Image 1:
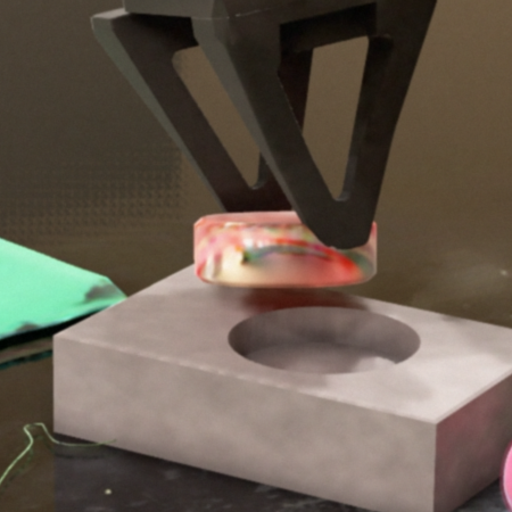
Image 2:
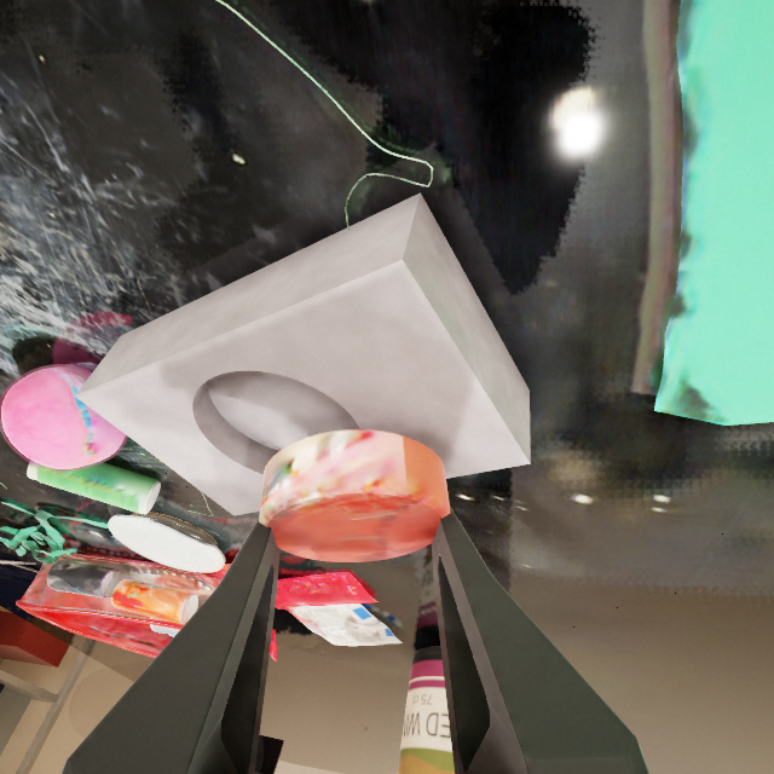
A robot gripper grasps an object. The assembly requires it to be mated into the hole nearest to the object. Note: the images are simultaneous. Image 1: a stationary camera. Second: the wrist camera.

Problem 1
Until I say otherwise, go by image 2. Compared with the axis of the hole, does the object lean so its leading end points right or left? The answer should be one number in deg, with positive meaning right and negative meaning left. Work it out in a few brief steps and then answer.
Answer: Leading end at (355, 473)
10 mm back along its center line: (355, 505)
If it were straight, that would be at (347, 503)
The difference has a component of 8.4 px right
At about 3.53 px/mm, that's 8.4 / 3.53 = 2.4 mm
Its rear end leans asin(2.4 / 10) = 14° that way, so its leading end points left
So: -14
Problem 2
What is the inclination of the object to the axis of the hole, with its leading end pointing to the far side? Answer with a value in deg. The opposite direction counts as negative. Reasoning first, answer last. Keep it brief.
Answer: Leading end at (355, 473)
10 mm back along its center line: (355, 505)
If it were straight, that would be at (347, 503)
The difference has a component of 0.6 px to the far side
At about 1.79 px/mm, that's 0.6 / 1.79 = 0.3 mm
Its rear end leans asin(0.3 / 10) = 2° that way, so its leading end points to the near side
So: -2
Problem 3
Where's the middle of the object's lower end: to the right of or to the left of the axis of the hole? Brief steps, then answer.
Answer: Leading end at (355, 473), hole at (278, 433)
Gap along the axis ≈ 9.3 mm
Pushed straight in, it lands at (361, 448)
Its miss has a component of 83.4 px right
Scale that way ≈ 3.27 px/mm
Offset = 83.4 / 3.27 = 25.5 mm
So: right
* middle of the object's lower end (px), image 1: (285, 279)
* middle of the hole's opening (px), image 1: (324, 339)
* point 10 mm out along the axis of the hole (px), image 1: (324, 306)
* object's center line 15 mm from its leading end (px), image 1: (285, 227)
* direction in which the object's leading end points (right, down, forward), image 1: [0.00, 0.99, 0.11]
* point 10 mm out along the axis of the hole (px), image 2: (268, 459)
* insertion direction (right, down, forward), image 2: [0.17, -0.72, 0.67]
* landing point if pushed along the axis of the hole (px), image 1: (284, 310)
